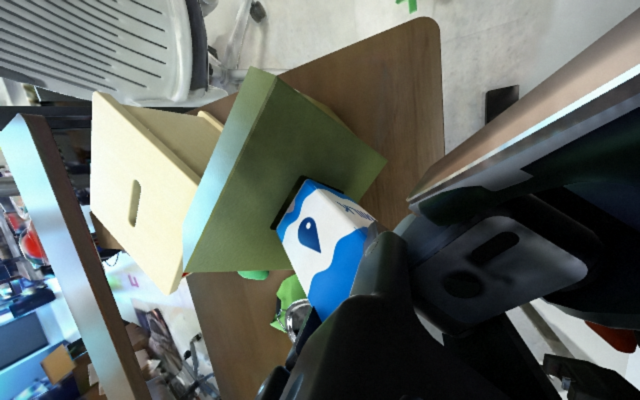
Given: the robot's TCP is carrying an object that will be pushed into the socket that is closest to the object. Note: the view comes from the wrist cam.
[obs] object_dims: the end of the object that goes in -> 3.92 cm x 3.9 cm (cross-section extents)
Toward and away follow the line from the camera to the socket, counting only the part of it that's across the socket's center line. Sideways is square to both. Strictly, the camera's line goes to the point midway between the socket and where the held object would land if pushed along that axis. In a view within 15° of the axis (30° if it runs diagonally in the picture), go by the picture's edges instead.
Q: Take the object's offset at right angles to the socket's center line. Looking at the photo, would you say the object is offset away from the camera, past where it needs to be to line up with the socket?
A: Yes
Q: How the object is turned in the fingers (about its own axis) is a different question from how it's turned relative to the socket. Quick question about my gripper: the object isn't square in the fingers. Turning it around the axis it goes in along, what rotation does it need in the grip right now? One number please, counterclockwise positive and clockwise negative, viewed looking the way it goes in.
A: -2°
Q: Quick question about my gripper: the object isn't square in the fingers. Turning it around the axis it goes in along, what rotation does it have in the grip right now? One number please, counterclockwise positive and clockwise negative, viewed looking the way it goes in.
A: 2°
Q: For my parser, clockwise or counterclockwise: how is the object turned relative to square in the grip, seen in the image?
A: counterclockwise
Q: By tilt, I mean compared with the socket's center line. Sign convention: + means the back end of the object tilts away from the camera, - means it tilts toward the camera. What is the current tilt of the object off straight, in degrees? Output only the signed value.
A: -5
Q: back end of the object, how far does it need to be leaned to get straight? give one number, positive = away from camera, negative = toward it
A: +5°
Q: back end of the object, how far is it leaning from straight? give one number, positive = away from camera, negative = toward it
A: -5°
